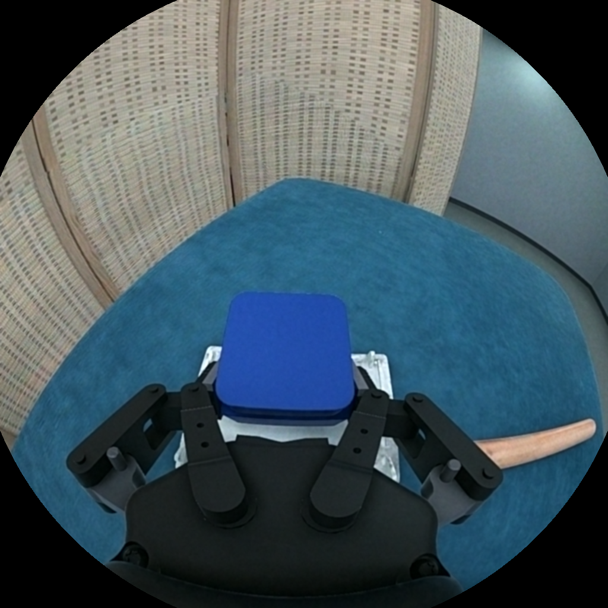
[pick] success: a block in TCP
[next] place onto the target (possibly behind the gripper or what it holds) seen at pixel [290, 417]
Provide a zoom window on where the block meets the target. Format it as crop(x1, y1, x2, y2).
crop(20, 160, 380, 520)
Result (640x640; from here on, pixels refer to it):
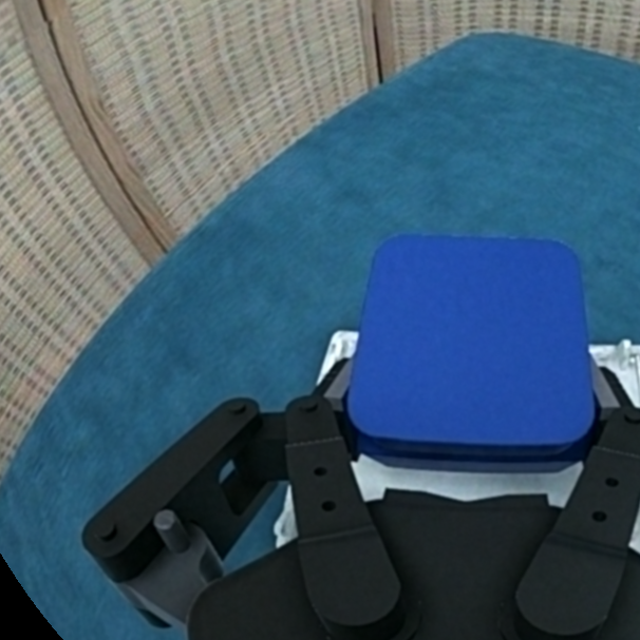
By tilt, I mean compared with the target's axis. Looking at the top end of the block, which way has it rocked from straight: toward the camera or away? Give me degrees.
Toward the camera, 5.5°
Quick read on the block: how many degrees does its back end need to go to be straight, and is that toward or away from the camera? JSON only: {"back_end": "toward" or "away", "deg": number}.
{"back_end": "away", "deg": 5.5}
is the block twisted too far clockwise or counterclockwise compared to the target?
counterclockwise
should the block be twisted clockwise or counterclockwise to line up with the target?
clockwise
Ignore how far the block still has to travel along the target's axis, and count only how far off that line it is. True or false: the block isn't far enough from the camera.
False
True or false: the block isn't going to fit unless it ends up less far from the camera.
True
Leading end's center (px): [474, 390]
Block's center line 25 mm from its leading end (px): [473, 369]
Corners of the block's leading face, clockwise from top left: [401, 313], [553, 319], [560, 472], [384, 466]
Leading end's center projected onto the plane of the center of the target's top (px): [474, 396]
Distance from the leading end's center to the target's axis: 24.9 mm
